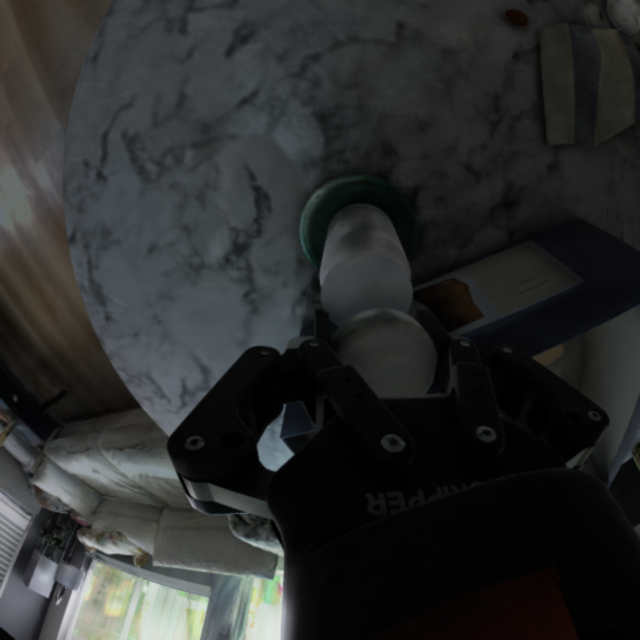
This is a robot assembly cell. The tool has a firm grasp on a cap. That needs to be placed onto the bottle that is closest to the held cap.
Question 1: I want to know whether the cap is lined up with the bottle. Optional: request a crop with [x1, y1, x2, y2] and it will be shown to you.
[270, 220, 500, 450]
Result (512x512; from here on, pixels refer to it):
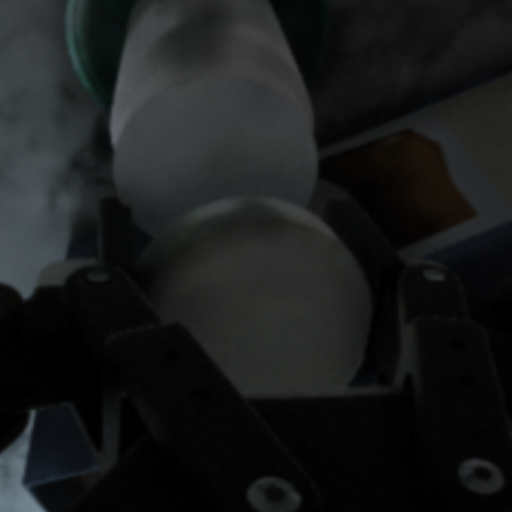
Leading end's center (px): (242, 307)
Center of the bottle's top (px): (216, 172)
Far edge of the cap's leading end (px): (251, 402)
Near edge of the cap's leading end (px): (228, 197)
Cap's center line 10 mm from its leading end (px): (251, 331)
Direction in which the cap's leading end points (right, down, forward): [-0.03, -0.35, 0.93]
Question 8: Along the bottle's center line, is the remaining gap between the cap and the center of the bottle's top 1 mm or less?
No
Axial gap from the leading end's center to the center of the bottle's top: 16.3 mm
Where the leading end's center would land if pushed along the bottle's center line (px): (237, 261)
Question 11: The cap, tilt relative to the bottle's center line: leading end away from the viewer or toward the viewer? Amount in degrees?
Away, 12°
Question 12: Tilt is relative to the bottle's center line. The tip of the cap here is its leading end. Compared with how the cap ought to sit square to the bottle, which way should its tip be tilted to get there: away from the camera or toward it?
Toward it
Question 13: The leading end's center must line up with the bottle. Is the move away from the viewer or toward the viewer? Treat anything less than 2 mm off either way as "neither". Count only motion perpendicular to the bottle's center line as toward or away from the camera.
Toward
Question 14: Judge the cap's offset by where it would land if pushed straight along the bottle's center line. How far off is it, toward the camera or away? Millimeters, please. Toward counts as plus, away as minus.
-23.8 mm
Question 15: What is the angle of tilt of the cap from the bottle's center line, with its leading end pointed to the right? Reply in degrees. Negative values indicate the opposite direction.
-8
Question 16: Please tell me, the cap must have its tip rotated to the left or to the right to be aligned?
To the right.
